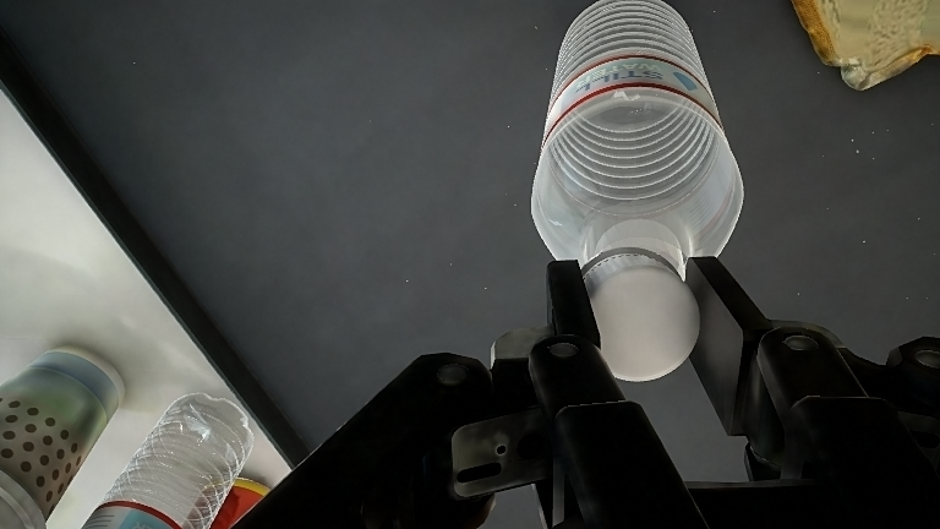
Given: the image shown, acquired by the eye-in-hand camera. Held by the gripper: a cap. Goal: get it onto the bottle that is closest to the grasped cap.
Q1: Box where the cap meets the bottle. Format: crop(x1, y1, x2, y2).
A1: crop(570, 200, 770, 400)
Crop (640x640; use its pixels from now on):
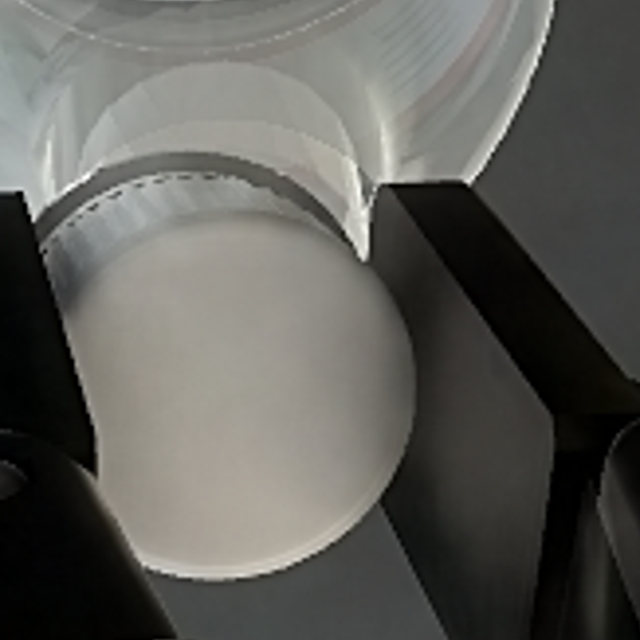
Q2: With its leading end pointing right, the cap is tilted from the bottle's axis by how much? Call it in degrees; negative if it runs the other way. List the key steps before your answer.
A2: Leading end at [177, 334]
10 mm back along its center line: [205, 373]
If it were straight, that would be at [180, 417]
The difference has a component of 27.3 px right
At about 15.14 px/mm, that's 27.3 / 15.14 = 1.8 mm
Its rear end leans asin(1.8 / 10) = 10° that way, so its leading end points left
Final answer: -10
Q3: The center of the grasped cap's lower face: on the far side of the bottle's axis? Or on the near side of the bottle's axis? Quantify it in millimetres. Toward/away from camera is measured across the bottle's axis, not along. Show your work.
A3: Leading end at [177, 334], bottle at [221, 271]
Gap along the axis ≈ 13.7 mm
Pushed straight on, it lands at [174, 233]
Its miss has a component of 39.8 px to the near side
Scale that way ≈ 11.03 px/mm
Offset = 39.8 / 11.03 = 3.6 mm
Final answer: Near side, 3.6 mm
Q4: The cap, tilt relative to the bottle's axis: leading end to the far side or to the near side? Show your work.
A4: Leading end at [177, 334]
10 mm back along its center line: [205, 373]
If it were straight, that would be at [180, 417]
The difference has a component of 37.0 px to the near side
At about 12.02 px/mm, that's 37.0 / 12.02 = 3.1 mm
Its rear end leans asin(3.1 / 10) = 18° that way, so its leading end points to the far side
Final answer: Far side
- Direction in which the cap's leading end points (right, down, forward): [0.01, -0.21, 0.98]
